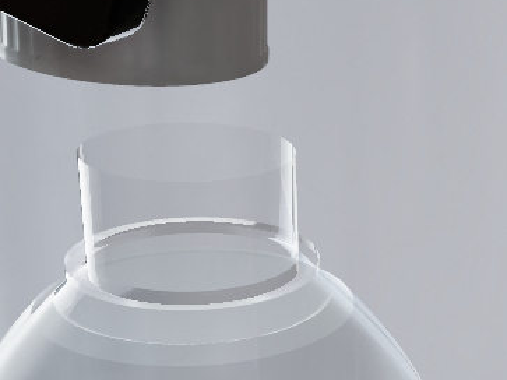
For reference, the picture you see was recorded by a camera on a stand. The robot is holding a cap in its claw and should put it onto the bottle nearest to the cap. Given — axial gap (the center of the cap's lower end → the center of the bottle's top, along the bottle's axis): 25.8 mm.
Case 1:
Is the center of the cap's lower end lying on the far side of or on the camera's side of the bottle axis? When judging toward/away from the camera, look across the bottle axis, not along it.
camera's side

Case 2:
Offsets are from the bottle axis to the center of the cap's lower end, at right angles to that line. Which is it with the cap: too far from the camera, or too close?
Too close to the camera, 6.3 mm.

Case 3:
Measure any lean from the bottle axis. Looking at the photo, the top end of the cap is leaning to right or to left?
right

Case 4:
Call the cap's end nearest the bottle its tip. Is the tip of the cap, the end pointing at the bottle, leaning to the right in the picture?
No

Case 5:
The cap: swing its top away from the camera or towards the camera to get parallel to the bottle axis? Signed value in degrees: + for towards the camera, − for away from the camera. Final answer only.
-1

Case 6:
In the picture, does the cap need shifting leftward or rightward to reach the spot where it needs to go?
It needs shifting rightward.

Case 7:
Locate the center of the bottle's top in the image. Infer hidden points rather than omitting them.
[194, 253]

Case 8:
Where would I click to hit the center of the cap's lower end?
[134, 49]

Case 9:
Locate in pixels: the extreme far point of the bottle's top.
[190, 213]

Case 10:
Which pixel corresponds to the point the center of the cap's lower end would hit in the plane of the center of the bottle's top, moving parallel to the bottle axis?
[149, 274]
